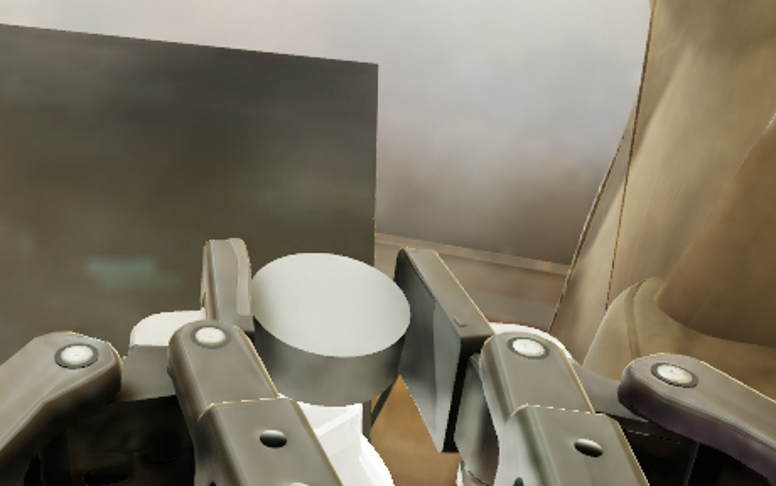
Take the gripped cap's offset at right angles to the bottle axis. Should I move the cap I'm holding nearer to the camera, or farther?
I should move it nearer.

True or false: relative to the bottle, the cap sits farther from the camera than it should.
True

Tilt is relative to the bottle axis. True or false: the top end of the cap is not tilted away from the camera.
False

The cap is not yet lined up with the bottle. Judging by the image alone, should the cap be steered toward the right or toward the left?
Toward the left

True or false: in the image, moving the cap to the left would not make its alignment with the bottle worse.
True
